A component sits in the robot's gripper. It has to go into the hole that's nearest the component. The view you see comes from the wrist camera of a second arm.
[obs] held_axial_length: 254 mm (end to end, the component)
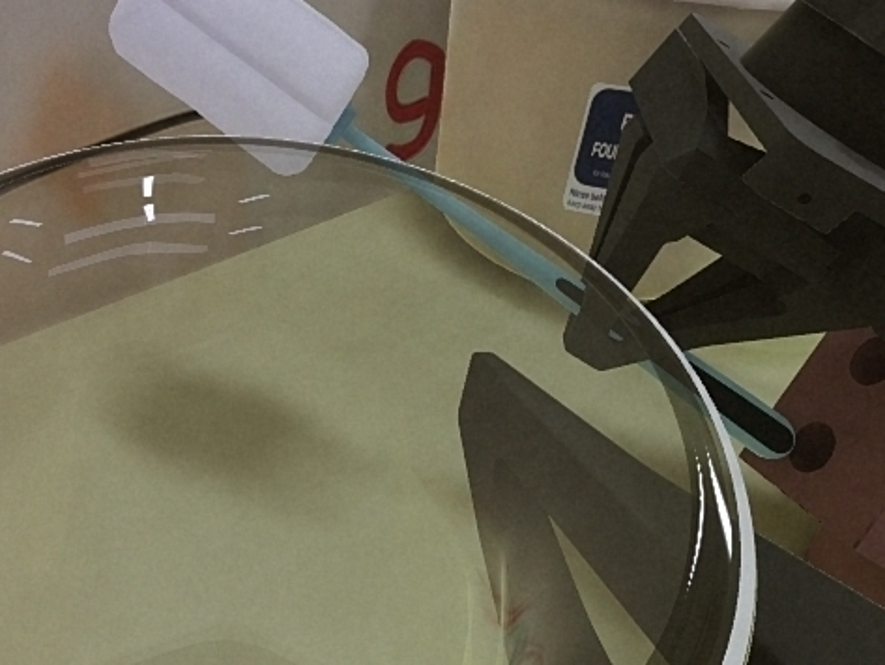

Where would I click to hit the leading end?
[785, 447]
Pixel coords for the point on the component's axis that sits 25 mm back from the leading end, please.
[723, 402]
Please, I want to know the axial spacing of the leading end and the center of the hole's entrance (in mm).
7.8 mm
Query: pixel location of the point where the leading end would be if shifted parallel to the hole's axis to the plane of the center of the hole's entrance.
[806, 460]
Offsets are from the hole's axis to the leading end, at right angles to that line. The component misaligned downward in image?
Yes
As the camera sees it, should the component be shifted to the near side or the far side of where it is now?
the far side
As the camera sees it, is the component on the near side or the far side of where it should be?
the near side
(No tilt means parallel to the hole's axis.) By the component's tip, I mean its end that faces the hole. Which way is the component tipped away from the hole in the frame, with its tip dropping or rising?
dropping
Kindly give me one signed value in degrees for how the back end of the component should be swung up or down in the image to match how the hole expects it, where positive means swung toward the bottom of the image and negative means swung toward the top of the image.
+4°
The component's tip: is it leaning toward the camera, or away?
away
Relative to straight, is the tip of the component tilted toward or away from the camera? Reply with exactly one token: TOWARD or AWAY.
AWAY
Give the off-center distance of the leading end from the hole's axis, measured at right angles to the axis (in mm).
4.5 mm
